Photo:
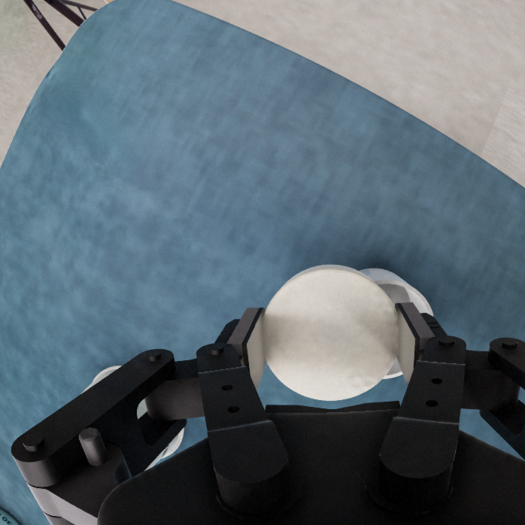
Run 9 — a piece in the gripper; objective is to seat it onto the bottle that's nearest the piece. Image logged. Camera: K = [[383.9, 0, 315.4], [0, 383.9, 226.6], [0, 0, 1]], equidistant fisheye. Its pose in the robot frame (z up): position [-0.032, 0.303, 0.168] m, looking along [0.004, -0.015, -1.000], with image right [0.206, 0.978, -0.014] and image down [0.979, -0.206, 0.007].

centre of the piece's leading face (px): (330, 325)
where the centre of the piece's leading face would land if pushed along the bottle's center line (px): (329, 319)
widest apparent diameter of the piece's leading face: 123 px
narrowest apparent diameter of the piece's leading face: 116 px
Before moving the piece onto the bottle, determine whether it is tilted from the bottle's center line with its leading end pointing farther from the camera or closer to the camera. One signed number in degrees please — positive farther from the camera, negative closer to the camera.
-1
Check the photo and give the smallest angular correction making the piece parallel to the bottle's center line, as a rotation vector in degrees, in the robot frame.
[-1, -1, 0]
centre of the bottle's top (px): (384, 331)
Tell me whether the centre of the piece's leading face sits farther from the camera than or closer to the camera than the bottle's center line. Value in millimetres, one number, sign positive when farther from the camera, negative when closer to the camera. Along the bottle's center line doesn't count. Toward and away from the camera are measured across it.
-14.4
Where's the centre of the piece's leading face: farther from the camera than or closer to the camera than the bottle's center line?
closer
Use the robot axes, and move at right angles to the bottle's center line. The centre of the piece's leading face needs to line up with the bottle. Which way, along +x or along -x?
+x
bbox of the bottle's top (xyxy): [332, 280, 434, 378]
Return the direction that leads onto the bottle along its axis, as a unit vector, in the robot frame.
[0.00, 0.00, -1.00]
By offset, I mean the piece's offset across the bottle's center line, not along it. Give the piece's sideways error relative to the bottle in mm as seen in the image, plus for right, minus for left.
-21.9 mm
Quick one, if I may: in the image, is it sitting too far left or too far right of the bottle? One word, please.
left
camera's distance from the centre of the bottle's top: 18.1 cm
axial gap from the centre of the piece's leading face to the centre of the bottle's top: 10.4 mm
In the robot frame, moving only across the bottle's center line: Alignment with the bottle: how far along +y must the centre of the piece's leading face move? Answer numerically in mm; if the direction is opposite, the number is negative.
23.7
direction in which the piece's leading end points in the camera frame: [0.03, -0.03, 1.00]
